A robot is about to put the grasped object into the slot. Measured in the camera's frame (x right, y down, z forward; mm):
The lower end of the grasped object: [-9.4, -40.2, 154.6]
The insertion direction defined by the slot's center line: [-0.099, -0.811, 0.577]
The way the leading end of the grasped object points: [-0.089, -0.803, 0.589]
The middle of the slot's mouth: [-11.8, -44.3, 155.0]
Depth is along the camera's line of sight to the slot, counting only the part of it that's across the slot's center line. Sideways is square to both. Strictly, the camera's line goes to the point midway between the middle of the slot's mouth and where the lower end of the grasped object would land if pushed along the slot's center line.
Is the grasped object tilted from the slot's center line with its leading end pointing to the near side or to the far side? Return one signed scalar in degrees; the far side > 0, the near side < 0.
+0.9
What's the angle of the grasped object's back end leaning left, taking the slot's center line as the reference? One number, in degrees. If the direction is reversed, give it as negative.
+0.5
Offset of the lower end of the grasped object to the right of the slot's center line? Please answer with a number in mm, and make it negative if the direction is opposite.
+2.0
